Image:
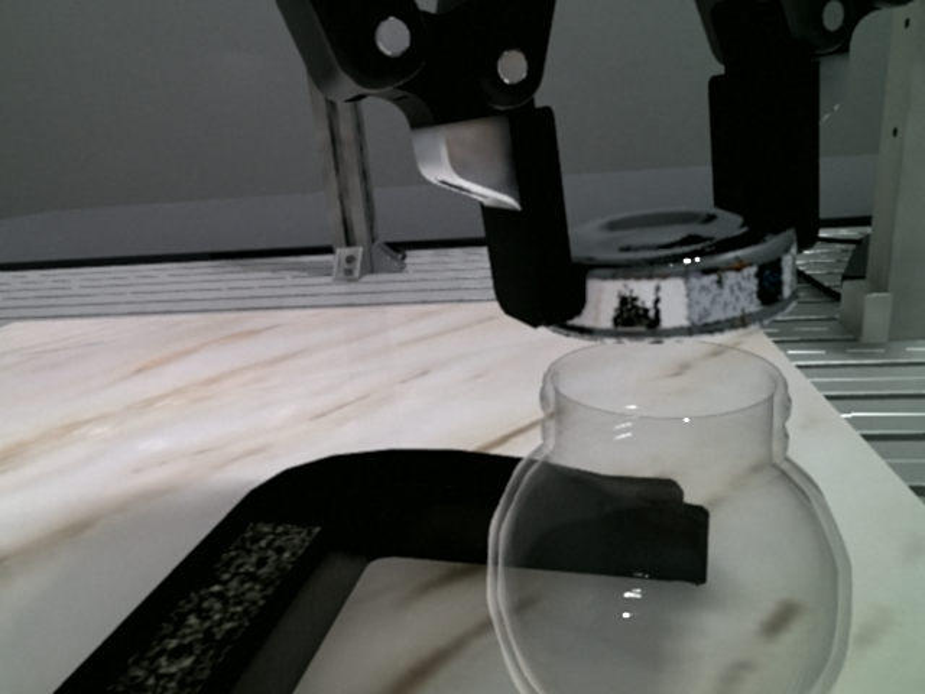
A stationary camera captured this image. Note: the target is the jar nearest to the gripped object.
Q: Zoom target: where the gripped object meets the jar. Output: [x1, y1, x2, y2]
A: [455, 50, 925, 520]
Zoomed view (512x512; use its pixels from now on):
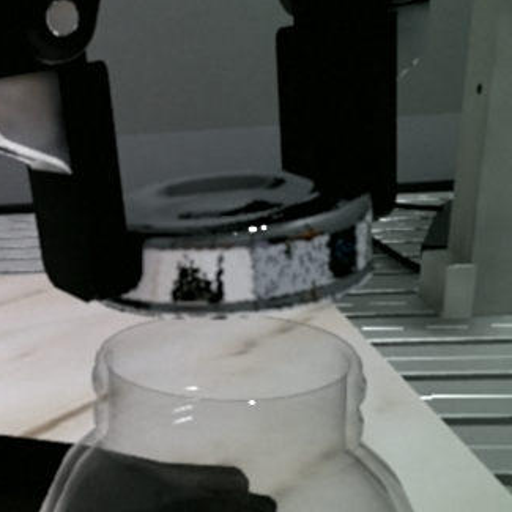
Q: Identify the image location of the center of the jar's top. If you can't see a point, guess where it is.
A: [222, 351]
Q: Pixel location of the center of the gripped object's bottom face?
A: [220, 270]
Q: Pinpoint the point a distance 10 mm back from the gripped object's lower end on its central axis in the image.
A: [217, 219]
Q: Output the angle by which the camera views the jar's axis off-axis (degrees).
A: 70
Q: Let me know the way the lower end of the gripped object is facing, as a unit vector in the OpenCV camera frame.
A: [0.15, 0.93, 0.33]
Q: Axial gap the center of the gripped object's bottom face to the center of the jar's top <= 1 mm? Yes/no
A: No
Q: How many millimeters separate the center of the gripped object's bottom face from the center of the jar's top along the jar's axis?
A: 13.6 mm
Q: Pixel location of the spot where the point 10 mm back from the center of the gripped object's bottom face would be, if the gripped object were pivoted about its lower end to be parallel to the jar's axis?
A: [221, 218]
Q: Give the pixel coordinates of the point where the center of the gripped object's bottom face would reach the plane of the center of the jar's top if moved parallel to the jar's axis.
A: [220, 338]
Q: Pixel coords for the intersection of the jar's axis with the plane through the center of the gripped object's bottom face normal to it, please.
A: [223, 281]
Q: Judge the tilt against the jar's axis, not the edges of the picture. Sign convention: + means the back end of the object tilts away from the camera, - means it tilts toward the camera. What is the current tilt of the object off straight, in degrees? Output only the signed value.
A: -3
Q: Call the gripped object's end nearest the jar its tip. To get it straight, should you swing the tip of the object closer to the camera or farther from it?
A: closer
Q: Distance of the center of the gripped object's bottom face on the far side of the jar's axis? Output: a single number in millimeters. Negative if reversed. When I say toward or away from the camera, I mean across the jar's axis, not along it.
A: 7.4
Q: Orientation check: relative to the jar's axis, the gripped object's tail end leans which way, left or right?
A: Left
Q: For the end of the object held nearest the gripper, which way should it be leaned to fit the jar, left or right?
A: right
